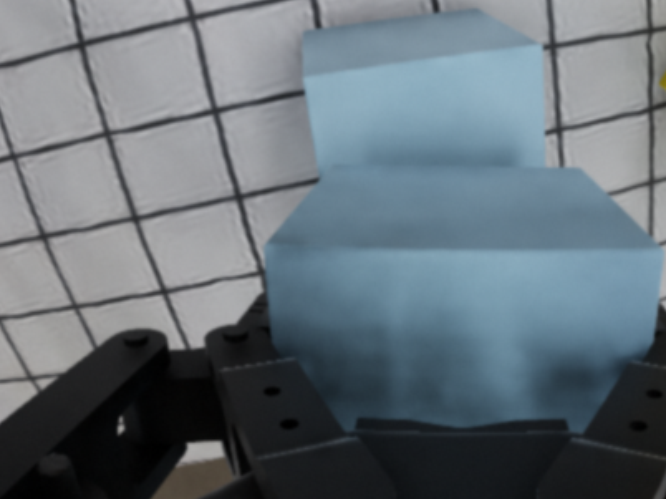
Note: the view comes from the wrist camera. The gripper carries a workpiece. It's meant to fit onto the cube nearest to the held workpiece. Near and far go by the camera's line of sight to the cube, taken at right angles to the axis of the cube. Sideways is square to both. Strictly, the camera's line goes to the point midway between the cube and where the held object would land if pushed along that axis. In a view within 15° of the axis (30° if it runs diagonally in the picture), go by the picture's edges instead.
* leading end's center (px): (455, 284)
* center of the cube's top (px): (437, 172)
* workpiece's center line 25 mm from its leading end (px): (457, 322)
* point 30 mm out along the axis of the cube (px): (461, 217)
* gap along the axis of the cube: 23 mm
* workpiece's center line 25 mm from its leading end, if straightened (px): (478, 336)
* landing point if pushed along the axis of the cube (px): (438, 245)
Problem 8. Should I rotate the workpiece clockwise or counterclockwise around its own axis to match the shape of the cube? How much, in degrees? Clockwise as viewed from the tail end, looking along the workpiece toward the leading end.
7 degrees counterclockwise
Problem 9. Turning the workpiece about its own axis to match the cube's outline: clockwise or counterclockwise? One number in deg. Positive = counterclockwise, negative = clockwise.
7
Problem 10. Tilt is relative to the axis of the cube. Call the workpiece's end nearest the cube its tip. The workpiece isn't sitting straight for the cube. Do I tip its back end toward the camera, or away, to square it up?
Away
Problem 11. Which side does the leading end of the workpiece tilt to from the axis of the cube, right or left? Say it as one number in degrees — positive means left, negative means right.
-7
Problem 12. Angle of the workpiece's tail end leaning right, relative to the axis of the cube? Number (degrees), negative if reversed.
-7
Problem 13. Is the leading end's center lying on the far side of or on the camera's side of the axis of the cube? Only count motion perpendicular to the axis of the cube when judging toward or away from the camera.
far side
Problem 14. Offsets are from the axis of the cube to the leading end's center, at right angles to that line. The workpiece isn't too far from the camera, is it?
Yes, it is.
